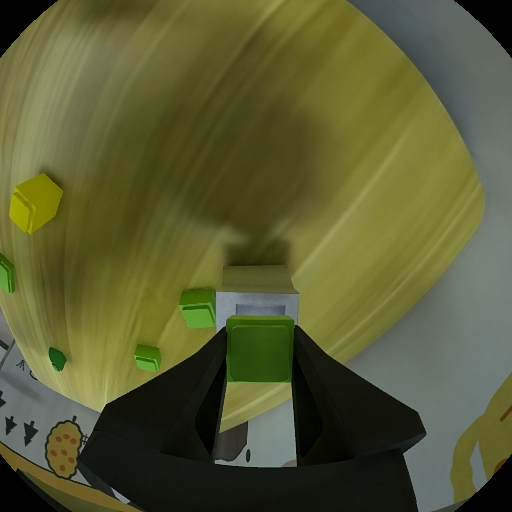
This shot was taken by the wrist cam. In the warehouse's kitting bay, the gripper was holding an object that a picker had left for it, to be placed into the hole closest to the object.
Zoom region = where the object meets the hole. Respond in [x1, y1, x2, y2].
[200, 260, 320, 380]
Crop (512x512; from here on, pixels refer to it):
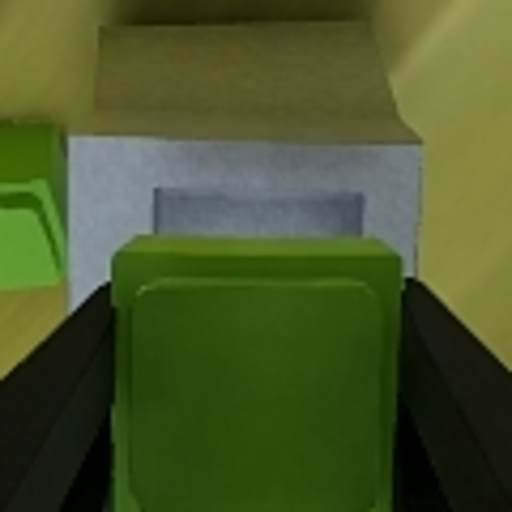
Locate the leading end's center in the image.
(255, 357)
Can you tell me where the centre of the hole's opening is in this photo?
(255, 291)
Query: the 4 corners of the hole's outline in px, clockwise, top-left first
(152, 186), (365, 192), (353, 386), (150, 380)
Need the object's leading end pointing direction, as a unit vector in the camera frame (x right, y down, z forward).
[0.02, 0.16, 0.99]
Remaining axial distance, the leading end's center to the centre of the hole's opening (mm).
32.6 mm
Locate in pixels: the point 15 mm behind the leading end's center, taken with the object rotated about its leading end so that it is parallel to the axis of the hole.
(256, 407)
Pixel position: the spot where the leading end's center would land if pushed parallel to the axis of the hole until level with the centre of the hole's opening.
(255, 279)
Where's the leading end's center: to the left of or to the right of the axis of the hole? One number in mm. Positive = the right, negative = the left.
0.0
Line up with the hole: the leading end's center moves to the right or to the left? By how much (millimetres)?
0.0 mm
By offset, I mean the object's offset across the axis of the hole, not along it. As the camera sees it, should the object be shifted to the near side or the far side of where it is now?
the far side
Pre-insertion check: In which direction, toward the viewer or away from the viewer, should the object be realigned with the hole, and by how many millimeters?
Away from the viewer, 2.0 mm
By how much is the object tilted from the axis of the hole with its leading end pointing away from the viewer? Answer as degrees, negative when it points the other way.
9.8
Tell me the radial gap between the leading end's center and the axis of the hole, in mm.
2.0
